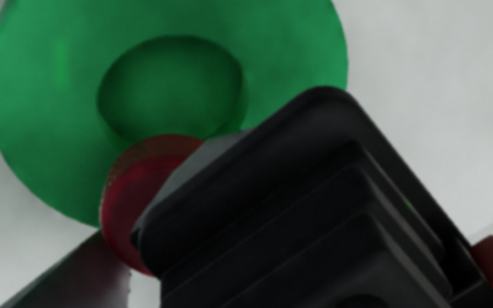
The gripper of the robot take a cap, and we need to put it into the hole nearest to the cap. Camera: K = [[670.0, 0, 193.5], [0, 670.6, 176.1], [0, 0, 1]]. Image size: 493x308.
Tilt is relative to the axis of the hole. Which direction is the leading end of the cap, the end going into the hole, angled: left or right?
right
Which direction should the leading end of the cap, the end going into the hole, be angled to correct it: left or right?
left
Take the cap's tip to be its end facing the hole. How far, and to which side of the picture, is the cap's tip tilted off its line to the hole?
7° to the right
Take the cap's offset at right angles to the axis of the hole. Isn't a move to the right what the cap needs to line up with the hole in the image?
Yes
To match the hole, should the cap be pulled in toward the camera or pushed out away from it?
Pulled in
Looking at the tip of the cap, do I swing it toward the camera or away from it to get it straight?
Toward
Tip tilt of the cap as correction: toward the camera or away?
As correction, the tip should be tilted 13° toward the camera.
